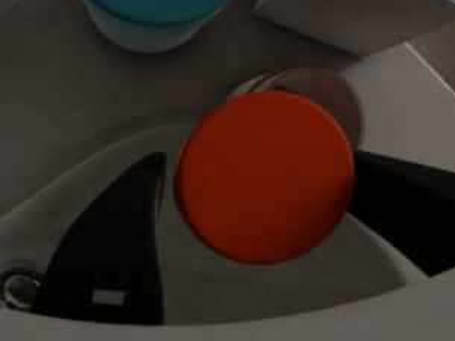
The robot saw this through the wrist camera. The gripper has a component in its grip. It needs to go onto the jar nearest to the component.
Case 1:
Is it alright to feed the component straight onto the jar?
No. Tilt the component's rear end 10° down in the image and 5° away from the camera, pivoting on its leading end. Move the component 21.3 mm up in the image and 22.2 mm away from the camera. Then guide it straight on.
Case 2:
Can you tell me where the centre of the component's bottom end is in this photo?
(256, 179)
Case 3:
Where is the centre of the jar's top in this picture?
(310, 129)
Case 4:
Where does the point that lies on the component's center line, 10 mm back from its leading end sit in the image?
(265, 178)
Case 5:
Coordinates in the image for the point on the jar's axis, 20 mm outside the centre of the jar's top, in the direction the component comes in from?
(334, 128)
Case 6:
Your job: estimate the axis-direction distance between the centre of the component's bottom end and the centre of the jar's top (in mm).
16.3 mm
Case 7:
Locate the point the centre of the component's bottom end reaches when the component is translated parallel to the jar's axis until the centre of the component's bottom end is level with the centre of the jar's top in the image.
(243, 174)
